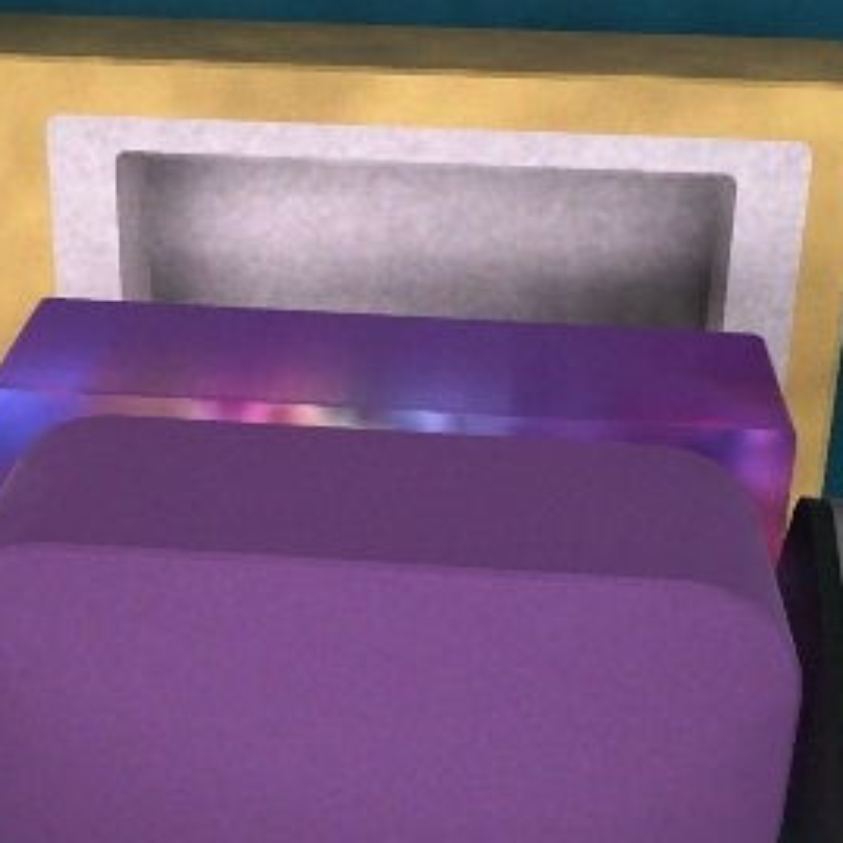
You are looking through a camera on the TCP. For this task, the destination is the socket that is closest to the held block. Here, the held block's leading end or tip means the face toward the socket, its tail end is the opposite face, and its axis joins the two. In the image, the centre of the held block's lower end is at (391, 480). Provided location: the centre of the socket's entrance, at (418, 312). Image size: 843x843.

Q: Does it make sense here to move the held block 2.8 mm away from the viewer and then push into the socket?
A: Not yet. That move goes the wrong way. Shift the held block 2.8 mm toward the viewer. Then guide it straight in.
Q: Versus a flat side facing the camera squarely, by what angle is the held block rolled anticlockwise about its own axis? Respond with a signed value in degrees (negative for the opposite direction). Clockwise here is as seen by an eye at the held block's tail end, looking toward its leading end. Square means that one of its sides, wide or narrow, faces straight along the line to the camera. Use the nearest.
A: 5
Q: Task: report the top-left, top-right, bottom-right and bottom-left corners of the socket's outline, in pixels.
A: (113, 150), (739, 174), (708, 466), (127, 436)
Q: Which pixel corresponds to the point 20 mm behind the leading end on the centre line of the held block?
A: (376, 595)
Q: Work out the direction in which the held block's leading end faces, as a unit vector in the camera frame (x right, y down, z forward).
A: [0.07, -0.42, 0.91]
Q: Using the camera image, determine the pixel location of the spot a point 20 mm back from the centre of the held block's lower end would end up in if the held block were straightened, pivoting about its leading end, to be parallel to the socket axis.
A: (370, 596)
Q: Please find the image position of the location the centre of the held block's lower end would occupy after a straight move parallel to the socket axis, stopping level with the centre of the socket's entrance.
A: (417, 336)
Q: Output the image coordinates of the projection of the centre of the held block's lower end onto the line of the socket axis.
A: (392, 451)
